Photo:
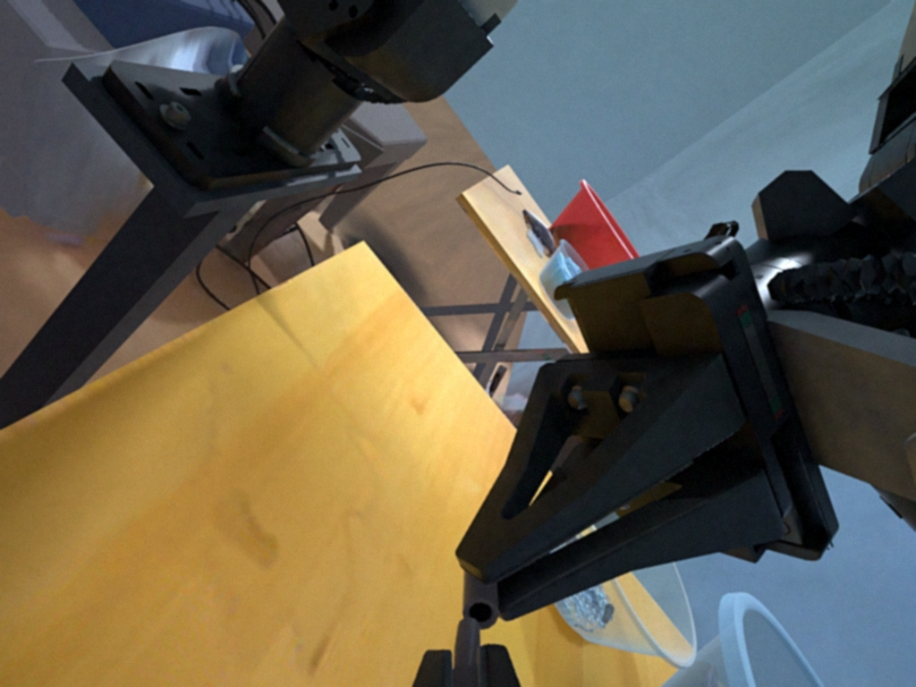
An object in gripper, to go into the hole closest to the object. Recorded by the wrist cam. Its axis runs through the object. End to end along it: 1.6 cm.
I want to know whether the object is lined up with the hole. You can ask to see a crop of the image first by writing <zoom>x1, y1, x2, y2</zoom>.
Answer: <zoom>320, 427, 580, 687</zoom>
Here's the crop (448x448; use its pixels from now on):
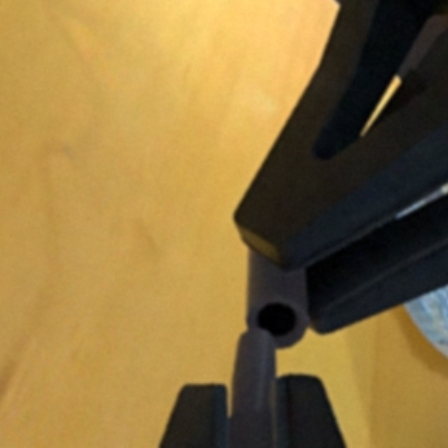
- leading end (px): (256, 344)
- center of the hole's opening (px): (277, 322)
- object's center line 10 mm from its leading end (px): (252, 416)
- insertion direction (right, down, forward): [0.05, -0.19, 0.98]
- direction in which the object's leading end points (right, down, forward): [0.06, -0.20, 0.98]
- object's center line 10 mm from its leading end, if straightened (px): (253, 415)
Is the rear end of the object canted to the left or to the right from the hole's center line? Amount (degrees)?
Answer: left, 1°
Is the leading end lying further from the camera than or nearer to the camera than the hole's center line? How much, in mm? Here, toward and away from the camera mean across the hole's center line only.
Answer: nearer, 9 mm
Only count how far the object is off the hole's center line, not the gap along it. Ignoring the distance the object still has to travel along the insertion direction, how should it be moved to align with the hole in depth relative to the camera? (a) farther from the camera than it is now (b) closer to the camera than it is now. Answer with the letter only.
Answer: a
